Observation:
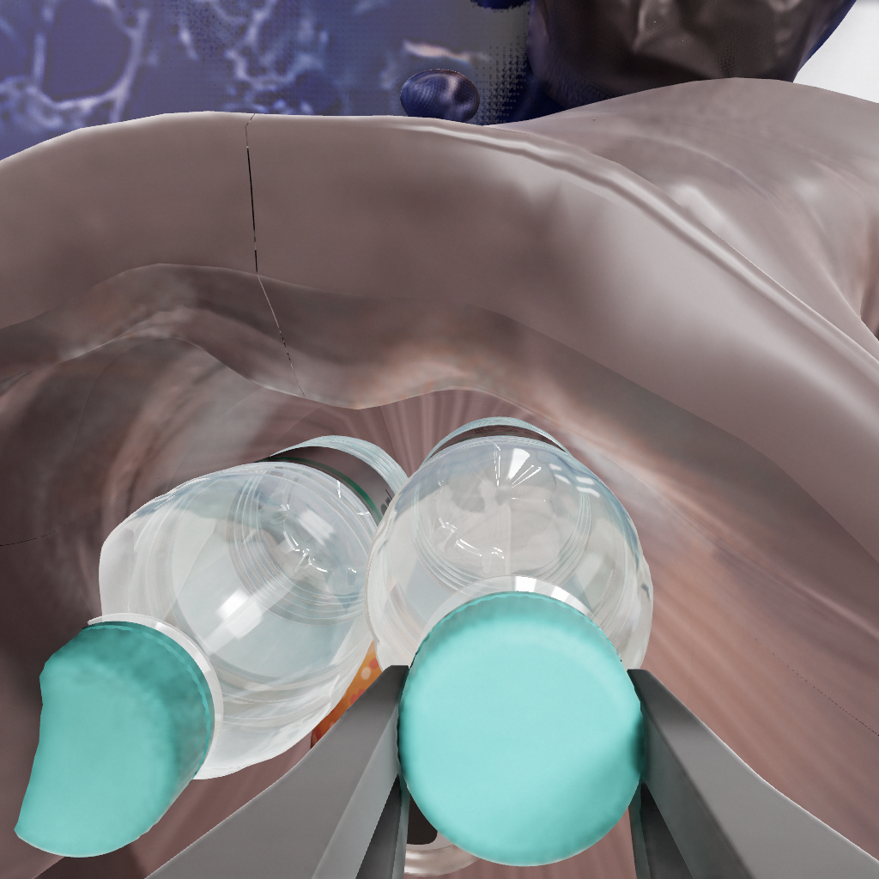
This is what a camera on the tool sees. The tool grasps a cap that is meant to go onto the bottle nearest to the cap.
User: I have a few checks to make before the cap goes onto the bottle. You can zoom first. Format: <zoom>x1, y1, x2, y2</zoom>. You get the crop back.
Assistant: <zoom>360, 450, 780, 870</zoom>
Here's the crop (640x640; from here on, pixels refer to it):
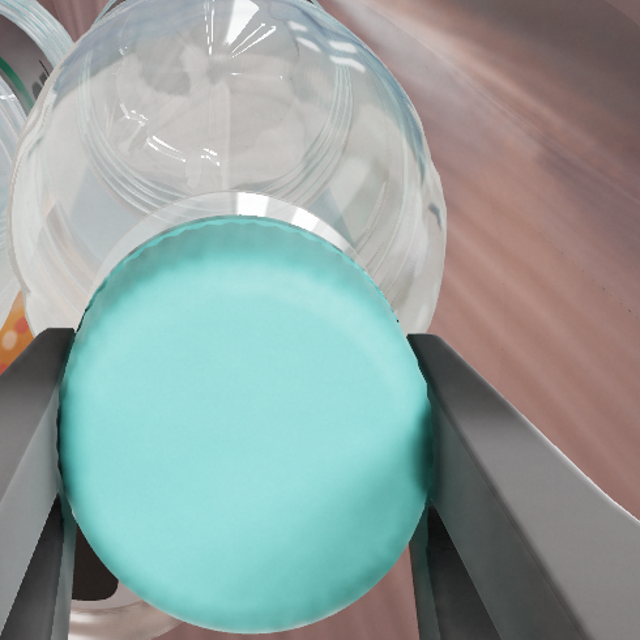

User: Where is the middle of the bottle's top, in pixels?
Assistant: (233, 342)

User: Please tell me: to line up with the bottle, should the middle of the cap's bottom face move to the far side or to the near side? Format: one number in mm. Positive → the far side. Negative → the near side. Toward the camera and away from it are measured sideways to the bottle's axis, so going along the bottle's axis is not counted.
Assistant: 2

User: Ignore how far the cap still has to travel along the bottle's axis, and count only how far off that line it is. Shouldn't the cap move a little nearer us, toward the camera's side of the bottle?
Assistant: No

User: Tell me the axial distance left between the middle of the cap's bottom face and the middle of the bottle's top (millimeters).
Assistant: 15 mm

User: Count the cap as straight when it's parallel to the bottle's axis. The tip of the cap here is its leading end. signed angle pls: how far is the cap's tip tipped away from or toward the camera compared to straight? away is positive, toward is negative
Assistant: +5°

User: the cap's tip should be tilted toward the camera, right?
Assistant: yes

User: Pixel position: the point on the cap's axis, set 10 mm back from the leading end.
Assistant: (241, 422)

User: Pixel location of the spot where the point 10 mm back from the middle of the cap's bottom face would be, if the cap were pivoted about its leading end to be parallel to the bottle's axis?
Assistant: (242, 432)

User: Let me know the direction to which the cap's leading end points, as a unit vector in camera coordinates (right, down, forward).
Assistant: [0.07, 0.01, 1.00]

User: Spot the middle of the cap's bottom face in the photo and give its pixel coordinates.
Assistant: (238, 383)

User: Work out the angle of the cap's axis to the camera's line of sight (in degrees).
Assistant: 18°

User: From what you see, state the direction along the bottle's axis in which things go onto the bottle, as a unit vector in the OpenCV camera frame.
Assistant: [0.06, -0.08, 1.00]
